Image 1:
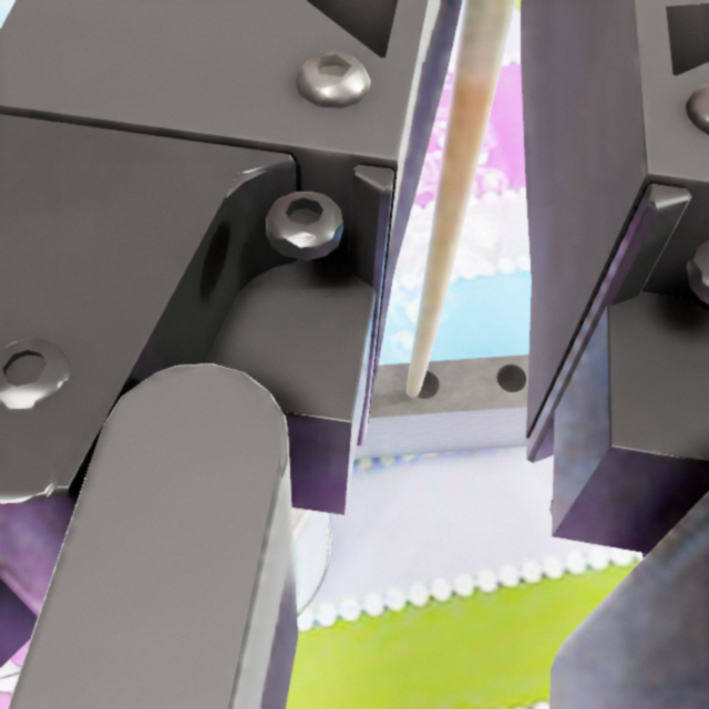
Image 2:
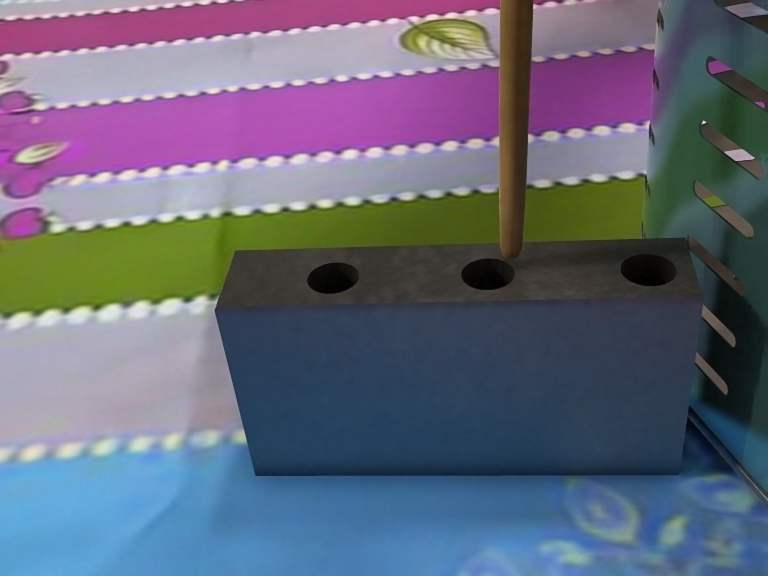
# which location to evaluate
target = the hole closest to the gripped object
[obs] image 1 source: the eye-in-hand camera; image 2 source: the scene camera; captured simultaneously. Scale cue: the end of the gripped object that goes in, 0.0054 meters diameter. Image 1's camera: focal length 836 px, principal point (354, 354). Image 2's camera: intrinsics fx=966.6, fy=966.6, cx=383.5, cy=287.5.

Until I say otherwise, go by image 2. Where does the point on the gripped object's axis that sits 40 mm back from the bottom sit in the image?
(517, 60)

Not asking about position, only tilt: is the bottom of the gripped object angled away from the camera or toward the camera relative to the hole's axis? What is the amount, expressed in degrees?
Toward, 5.6°

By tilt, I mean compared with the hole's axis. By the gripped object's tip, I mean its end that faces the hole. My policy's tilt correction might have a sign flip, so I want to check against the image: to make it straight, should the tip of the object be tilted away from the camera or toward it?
The tip should be tilted away from the camera.

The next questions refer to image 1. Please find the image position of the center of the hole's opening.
(424, 384)

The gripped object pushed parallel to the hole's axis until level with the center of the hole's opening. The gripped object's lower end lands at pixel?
(412, 394)

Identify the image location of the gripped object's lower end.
(412, 393)

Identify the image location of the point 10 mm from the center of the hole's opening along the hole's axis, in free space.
(427, 373)

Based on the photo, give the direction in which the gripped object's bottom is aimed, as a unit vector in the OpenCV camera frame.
[0.02, 0.30, 0.95]

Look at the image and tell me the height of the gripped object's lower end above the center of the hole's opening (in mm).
1.5 mm

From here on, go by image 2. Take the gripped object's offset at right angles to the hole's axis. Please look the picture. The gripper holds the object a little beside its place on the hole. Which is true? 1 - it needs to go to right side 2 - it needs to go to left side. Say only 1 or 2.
2

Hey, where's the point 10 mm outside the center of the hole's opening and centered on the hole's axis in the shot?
(486, 231)

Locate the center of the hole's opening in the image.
(487, 273)

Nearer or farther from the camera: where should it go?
nearer

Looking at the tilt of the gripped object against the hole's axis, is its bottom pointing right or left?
Left

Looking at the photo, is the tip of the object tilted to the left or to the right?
To the left.

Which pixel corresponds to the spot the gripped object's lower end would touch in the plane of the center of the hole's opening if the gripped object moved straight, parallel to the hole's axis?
(511, 263)

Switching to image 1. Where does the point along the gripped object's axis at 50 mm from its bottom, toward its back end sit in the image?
(421, 348)

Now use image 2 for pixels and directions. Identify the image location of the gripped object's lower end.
(511, 257)
